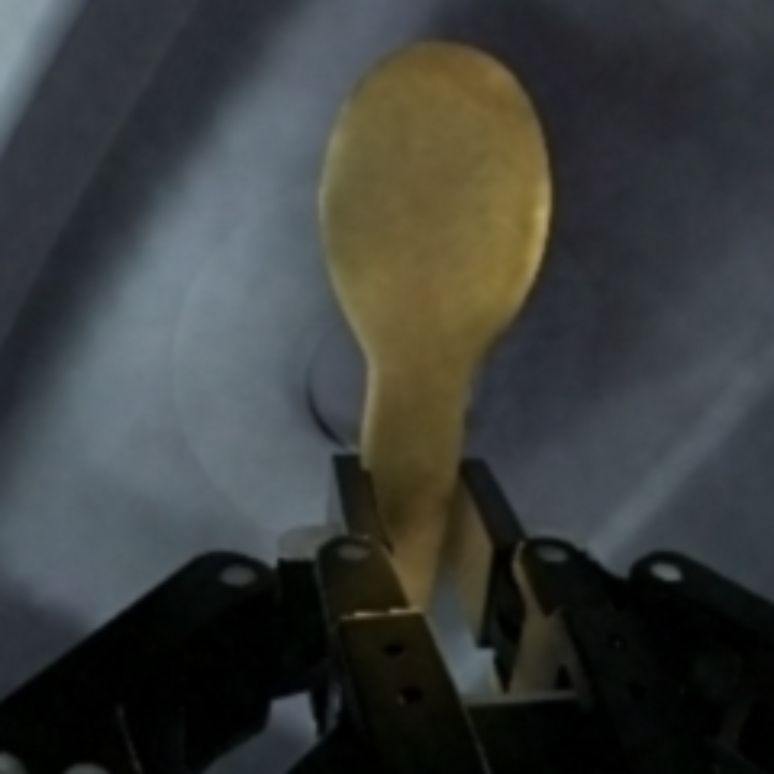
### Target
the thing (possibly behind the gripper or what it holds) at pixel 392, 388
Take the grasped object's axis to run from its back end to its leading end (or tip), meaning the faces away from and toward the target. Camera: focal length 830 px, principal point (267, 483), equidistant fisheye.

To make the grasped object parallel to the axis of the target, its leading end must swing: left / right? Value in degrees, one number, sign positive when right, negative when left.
1
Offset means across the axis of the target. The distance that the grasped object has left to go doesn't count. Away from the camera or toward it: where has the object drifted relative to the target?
Away from it
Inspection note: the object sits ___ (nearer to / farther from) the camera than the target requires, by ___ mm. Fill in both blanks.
Farther from, 7 mm
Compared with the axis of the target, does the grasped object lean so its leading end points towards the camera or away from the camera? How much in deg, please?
Away, 2°
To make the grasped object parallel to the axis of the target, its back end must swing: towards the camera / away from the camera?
Away
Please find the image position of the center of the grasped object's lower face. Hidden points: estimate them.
(401, 456)
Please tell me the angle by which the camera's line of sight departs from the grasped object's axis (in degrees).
28°
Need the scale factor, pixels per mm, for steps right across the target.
4.6
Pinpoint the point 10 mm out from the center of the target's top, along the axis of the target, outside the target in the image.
(395, 409)
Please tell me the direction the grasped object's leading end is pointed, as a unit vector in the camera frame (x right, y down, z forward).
[0.05, -0.49, 0.87]
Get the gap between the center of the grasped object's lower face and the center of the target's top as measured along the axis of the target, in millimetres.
17 mm
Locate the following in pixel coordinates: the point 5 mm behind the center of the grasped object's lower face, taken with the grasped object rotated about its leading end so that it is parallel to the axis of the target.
(403, 468)
